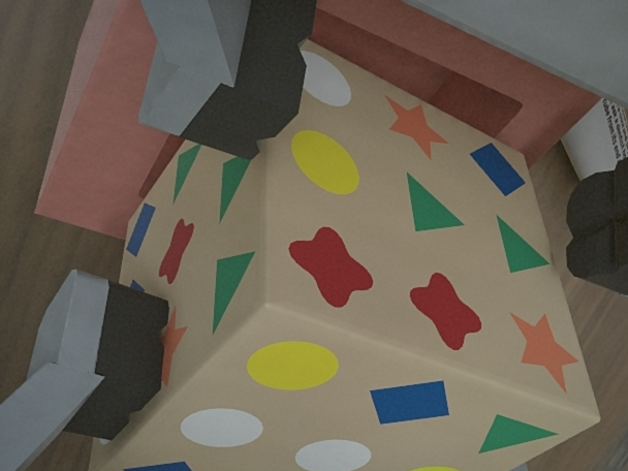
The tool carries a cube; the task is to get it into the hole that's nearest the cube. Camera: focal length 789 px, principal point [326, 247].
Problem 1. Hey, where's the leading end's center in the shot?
[319, 187]

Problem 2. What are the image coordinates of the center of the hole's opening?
[322, 152]

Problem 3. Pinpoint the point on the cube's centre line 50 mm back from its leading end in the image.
[331, 418]

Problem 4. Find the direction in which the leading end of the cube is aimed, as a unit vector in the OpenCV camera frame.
[-0.04, -0.76, 0.64]

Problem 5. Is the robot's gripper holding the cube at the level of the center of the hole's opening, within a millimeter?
No

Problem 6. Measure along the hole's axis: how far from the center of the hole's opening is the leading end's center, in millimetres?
9.4 mm

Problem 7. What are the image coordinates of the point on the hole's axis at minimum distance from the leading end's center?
[323, 185]

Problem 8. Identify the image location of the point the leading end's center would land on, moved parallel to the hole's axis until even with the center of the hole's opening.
[318, 154]

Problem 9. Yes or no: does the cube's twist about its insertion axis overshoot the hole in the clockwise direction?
Yes

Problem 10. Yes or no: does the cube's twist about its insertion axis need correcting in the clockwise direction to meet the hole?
No

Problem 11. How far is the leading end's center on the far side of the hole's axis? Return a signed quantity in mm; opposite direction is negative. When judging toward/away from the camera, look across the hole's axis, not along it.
0.4

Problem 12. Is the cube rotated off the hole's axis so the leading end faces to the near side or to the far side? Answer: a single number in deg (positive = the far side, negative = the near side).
0

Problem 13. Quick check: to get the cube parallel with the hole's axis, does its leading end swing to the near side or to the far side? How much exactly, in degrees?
0°

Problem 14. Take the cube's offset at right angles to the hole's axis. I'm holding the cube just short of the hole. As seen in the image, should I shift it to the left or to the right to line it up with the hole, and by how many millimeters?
To the right, 0.8 mm

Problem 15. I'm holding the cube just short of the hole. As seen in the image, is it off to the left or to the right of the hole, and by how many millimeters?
To the left, 0.8 mm
